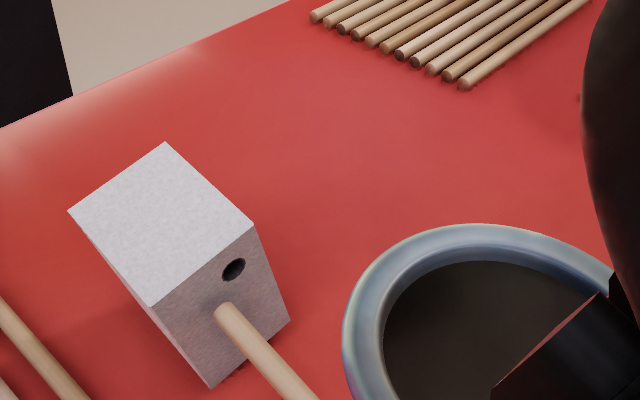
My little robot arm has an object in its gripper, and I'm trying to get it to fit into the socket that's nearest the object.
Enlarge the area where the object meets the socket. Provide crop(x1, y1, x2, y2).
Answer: crop(120, 220, 280, 380)
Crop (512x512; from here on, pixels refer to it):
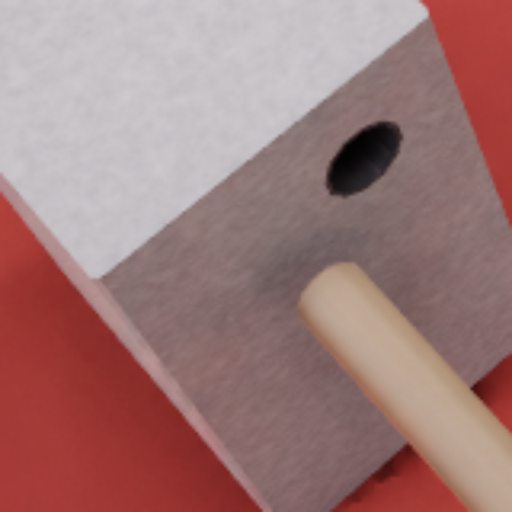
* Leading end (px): [325, 288]
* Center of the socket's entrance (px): [364, 159]
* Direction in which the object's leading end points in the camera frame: [-0.67, -0.59, 0.46]
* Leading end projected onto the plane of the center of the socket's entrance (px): [297, 258]
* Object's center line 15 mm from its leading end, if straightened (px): [430, 401]
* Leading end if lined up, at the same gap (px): [392, 187]
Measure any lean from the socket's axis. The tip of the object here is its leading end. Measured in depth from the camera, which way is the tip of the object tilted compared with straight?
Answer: Toward the camera
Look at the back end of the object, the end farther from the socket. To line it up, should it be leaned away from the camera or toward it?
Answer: Toward it
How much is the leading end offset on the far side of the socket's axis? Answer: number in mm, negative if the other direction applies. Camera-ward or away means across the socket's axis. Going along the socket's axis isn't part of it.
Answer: 4.4
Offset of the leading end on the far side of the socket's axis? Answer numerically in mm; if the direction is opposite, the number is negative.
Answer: 4.4
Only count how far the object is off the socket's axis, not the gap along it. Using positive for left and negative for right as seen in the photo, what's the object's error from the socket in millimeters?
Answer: +10.1 mm
